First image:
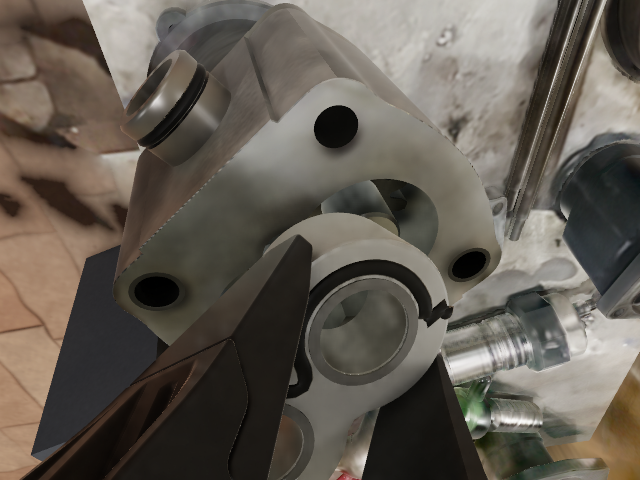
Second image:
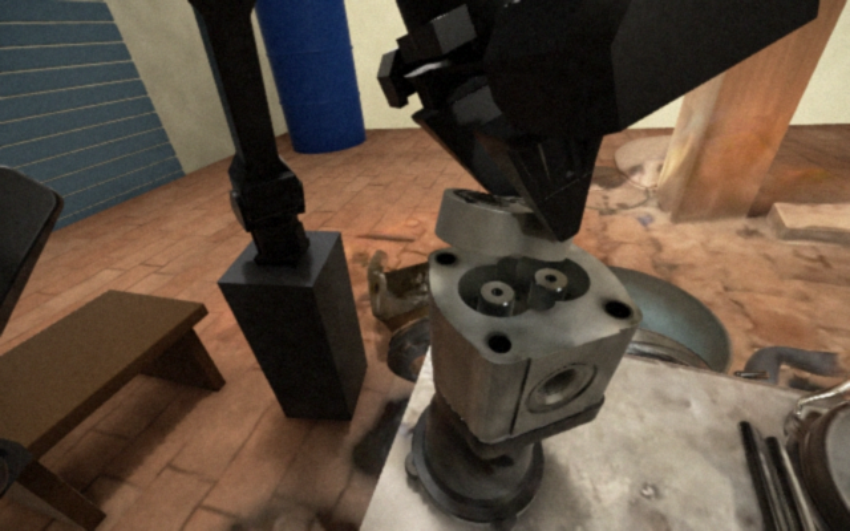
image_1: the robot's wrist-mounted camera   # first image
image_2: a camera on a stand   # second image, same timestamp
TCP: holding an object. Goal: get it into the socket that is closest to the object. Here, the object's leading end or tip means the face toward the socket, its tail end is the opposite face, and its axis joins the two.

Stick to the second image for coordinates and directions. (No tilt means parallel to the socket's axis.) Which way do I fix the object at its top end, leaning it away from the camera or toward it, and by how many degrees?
Toward the camera, 19°
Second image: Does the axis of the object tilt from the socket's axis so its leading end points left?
yes
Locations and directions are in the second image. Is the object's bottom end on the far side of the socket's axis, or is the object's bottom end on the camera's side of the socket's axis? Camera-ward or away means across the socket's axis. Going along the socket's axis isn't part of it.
far side
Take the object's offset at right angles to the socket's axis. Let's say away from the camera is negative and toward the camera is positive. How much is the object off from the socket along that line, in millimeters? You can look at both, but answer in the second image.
-3 mm
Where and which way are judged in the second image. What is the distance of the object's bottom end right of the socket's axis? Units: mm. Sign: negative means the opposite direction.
-15
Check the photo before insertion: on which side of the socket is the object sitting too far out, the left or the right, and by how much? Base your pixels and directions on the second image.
The left, 15 mm
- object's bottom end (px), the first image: (285, 340)
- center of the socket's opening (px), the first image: (325, 277)
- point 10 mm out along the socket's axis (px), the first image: (333, 302)
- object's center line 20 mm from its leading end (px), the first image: (308, 386)
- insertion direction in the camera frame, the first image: [-0.22, -0.61, 0.76]
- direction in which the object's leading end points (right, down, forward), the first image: [-0.31, -0.29, 0.90]
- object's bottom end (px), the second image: (501, 243)
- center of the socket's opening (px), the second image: (523, 281)
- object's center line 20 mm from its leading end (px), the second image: (512, 207)
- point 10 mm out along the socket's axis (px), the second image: (526, 267)
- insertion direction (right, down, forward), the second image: [0.02, 0.78, 0.62]
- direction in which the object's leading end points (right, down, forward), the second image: [-0.21, 0.90, 0.37]
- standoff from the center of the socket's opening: 21 mm
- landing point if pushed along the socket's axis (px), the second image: (497, 274)
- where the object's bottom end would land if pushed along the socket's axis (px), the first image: (274, 283)
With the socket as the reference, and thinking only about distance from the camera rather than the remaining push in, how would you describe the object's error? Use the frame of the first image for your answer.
Closer to the camera than the target
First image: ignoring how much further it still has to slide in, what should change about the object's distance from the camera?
make it farther
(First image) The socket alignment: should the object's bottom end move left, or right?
right
